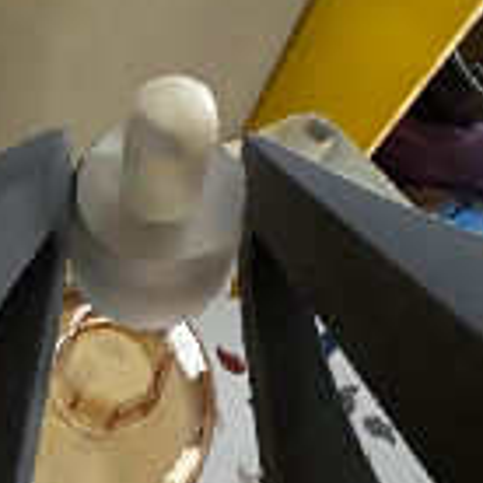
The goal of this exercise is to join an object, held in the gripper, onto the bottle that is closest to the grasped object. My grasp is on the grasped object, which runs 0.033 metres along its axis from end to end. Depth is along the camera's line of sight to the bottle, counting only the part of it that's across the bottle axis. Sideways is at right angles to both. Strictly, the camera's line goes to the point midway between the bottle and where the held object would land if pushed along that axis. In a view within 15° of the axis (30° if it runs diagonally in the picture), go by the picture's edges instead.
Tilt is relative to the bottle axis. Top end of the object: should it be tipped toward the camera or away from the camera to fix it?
away
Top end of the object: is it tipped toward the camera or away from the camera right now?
toward
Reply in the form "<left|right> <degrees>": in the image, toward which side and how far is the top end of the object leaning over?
left 9.4
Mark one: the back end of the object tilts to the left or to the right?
left
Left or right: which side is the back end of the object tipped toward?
Left
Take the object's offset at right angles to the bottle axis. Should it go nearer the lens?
Yes
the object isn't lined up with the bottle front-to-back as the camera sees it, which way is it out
back, away from the camera
